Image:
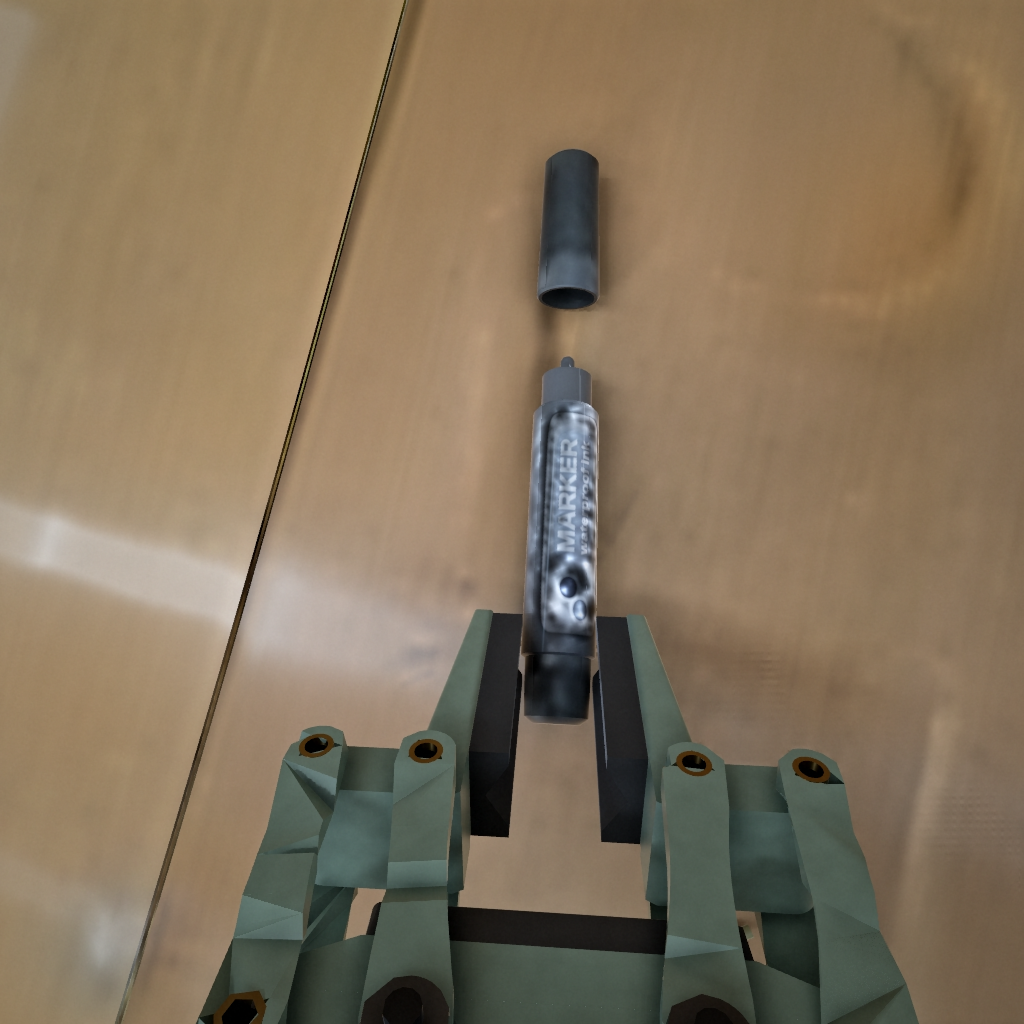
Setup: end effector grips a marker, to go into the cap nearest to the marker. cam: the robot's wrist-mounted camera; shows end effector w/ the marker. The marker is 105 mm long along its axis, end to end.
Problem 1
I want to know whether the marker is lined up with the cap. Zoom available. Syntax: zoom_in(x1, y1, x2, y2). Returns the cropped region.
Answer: zoom_in(390, 230, 690, 530)
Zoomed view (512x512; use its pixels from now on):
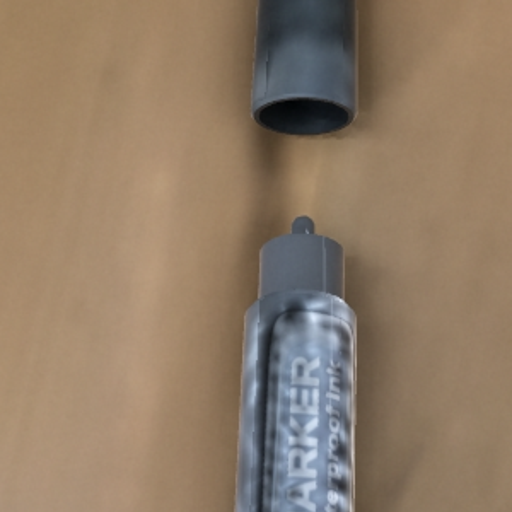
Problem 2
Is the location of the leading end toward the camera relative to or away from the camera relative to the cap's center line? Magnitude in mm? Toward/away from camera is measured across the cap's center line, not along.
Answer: Toward, 3.0 mm
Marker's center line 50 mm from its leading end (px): (294, 488)
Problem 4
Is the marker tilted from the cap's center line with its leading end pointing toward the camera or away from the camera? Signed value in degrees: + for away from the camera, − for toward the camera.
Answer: 14
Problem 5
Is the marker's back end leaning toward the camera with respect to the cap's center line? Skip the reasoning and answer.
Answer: Yes
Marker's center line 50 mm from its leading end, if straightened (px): (294, 501)
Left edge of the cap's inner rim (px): (258, 116)
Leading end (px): (303, 217)
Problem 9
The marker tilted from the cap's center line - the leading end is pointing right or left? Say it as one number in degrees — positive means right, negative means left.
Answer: 0
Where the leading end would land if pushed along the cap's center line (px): (306, 110)
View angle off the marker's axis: 59°
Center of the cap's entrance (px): (303, 117)
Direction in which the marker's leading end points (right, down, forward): [0.05, -0.95, 0.31]
